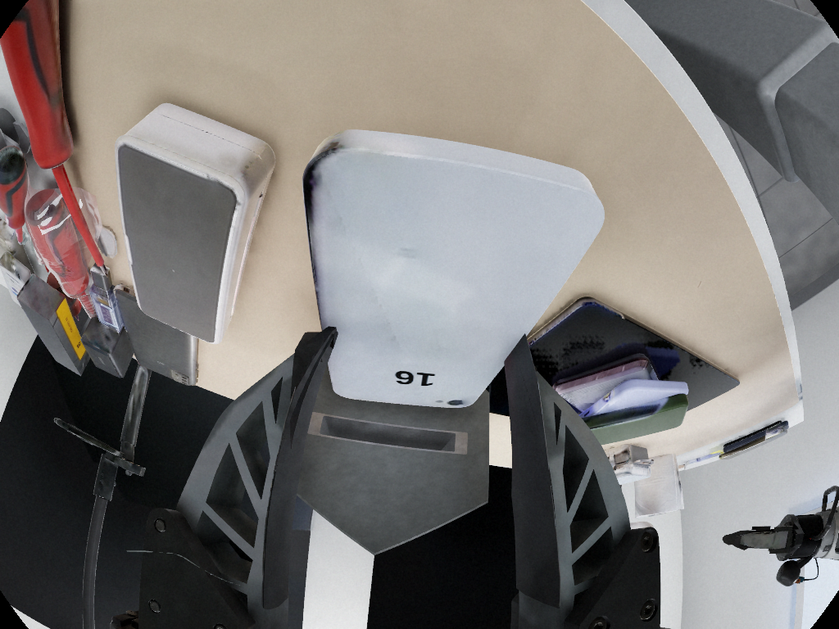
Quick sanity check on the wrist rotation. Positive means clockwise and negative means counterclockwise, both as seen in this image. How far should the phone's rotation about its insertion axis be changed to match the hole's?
3°
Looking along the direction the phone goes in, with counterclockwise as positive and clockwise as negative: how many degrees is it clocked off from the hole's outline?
3°
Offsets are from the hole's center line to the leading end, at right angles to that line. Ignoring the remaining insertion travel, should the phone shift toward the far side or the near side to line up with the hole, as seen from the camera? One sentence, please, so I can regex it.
It should shift toward the near side.
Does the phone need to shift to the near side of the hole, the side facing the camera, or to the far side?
near
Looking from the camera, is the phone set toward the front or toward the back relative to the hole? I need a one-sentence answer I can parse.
It is set toward the back.
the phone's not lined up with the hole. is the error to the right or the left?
to the right
